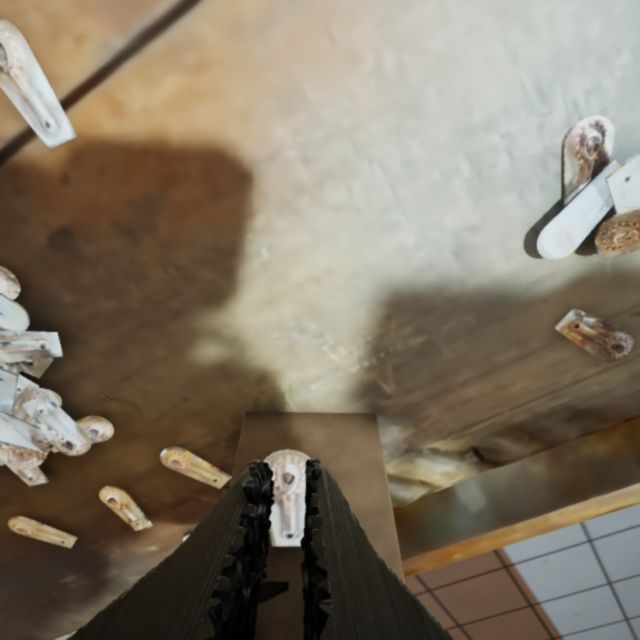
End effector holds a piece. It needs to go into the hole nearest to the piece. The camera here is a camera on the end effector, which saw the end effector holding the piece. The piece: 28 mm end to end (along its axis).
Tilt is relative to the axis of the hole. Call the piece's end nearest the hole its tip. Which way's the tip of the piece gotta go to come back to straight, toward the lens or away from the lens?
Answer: Away

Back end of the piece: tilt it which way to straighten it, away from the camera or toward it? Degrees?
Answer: Toward the camera, 6°

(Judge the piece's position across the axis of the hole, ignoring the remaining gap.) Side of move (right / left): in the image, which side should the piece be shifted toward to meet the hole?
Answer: Left

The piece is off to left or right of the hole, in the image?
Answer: Right

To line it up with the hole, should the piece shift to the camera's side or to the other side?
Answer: the camera's side
